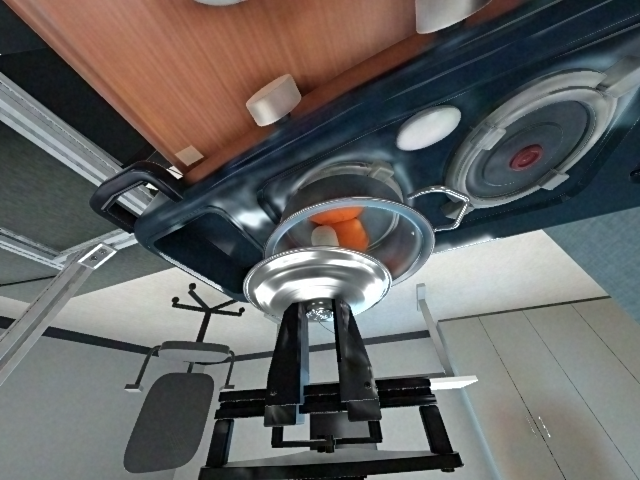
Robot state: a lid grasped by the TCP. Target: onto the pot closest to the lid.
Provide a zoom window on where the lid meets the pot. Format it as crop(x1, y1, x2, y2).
crop(240, 60, 570, 390)
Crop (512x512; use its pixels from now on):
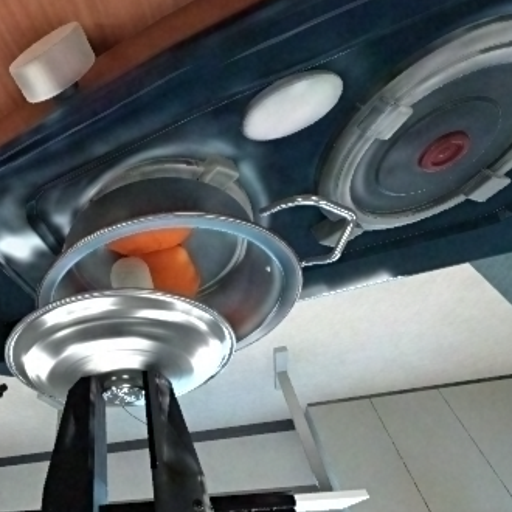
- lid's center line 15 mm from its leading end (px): (123, 391)
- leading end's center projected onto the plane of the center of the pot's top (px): (121, 344)

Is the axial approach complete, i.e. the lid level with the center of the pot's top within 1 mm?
no
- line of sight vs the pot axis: 57 deg
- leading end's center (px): (121, 357)
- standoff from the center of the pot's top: 6 mm
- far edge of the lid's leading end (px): (129, 399)

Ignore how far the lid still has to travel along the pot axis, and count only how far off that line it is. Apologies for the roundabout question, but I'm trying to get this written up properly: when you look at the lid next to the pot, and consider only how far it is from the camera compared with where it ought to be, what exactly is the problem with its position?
It's too far from the camera
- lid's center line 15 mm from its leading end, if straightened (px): (122, 392)
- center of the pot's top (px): (165, 315)

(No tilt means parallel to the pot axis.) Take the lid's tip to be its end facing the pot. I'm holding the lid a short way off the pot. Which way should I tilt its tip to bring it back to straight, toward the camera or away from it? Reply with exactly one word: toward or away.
toward

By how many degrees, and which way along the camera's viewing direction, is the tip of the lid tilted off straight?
3° away from the camera
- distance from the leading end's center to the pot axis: 28 mm
